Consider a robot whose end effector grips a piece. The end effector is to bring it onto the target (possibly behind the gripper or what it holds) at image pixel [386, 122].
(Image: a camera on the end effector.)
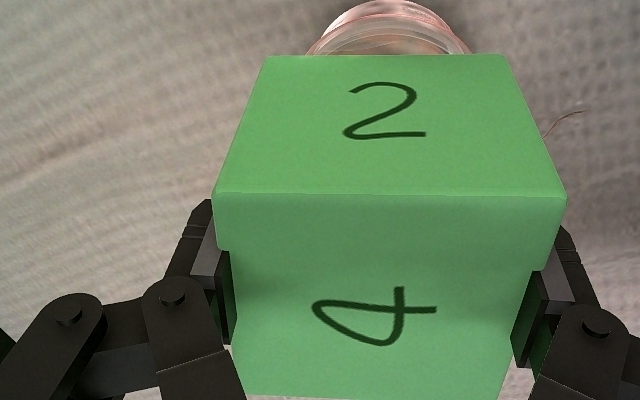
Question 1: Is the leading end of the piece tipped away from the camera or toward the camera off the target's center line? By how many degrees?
Away, 1°
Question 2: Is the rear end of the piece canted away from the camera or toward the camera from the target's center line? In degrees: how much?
Toward, 1°
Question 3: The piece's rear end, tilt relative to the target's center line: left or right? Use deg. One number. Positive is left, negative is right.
-1
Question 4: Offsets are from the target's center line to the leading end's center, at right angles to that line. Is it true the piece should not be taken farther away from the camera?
No
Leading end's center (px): (374, 155)
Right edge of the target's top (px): (486, 123)
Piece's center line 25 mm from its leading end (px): (373, 202)
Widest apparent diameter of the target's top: 196 px
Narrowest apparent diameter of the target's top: 170 px
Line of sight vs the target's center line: 31°
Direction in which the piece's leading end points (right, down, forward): [0.08, -0.61, 0.79]
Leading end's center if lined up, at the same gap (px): (385, 191)
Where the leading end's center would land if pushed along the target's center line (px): (376, 90)
